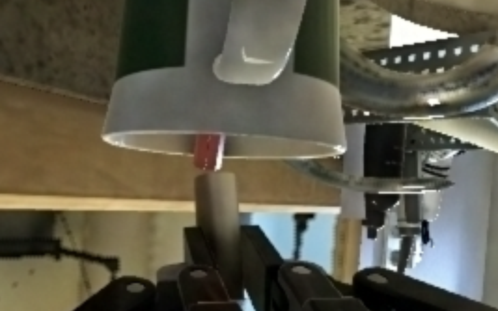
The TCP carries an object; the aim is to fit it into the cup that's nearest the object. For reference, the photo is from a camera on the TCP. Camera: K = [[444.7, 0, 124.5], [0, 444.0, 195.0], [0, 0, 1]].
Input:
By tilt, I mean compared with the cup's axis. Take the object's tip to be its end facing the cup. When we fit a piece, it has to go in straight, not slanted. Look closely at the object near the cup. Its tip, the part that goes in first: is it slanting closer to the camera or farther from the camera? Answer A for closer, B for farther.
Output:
B
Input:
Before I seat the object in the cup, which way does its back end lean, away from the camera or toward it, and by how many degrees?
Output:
Toward the camera, by 10 degrees.
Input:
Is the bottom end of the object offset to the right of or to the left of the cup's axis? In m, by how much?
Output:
0.0002 m left
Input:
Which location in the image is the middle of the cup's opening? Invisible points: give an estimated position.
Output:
(217, 147)
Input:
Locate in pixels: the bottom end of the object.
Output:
(214, 175)
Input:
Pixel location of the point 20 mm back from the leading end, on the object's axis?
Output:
(218, 225)
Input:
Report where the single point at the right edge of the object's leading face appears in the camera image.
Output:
(236, 174)
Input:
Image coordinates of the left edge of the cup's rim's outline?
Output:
(110, 142)
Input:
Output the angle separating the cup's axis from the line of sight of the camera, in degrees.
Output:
84
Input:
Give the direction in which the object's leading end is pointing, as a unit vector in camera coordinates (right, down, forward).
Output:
[-0.04, -0.98, 0.17]
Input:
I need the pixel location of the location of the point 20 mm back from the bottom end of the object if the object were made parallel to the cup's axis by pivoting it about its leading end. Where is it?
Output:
(211, 225)
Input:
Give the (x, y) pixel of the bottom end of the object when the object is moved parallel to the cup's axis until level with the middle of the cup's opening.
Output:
(216, 147)
